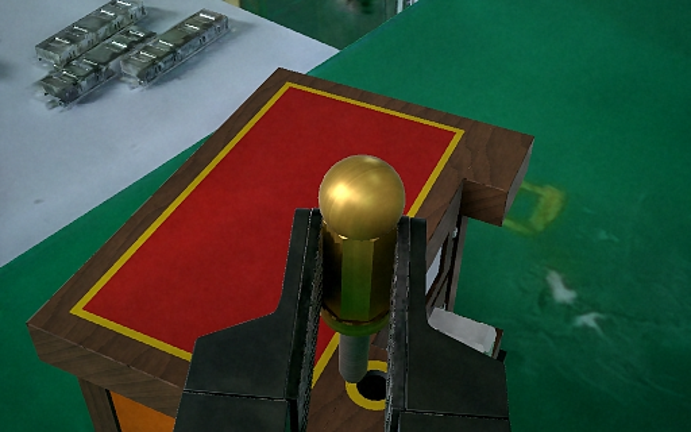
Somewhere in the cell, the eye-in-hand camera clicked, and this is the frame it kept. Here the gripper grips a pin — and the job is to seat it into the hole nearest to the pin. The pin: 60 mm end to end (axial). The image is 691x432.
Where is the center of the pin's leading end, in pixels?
[352, 375]

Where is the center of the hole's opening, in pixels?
[375, 384]

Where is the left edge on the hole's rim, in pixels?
[358, 383]

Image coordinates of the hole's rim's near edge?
[374, 398]

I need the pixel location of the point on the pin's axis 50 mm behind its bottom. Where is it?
[361, 211]

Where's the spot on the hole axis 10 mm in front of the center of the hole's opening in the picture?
[377, 355]

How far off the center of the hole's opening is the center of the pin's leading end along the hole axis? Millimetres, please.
7 mm

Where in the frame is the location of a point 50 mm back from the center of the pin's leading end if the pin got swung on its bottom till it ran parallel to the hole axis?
[360, 193]

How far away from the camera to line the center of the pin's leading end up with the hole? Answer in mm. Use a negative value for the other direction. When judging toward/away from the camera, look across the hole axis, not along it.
3

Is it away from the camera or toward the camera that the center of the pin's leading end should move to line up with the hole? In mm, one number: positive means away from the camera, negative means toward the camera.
3

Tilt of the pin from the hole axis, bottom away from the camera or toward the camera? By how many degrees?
away, 5°

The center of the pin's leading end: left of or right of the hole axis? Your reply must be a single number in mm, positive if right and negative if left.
-5

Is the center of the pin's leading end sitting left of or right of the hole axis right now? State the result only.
left

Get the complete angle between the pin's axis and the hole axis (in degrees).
5°
